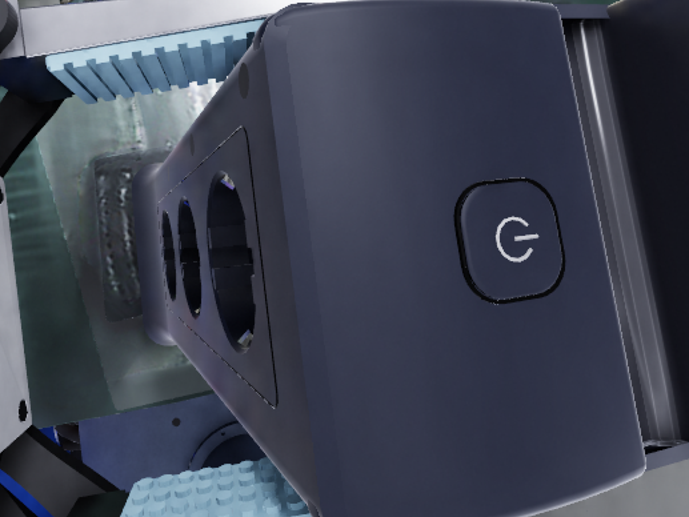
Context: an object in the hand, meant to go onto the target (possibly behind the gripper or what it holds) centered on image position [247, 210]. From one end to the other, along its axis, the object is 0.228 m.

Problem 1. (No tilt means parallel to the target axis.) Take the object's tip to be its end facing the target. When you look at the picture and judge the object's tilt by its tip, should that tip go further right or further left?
The tip should go further right.

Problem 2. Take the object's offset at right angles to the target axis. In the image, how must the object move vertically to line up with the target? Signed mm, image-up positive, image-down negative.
+21.6 mm

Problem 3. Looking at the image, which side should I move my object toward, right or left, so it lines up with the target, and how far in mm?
Right, 12.6 mm
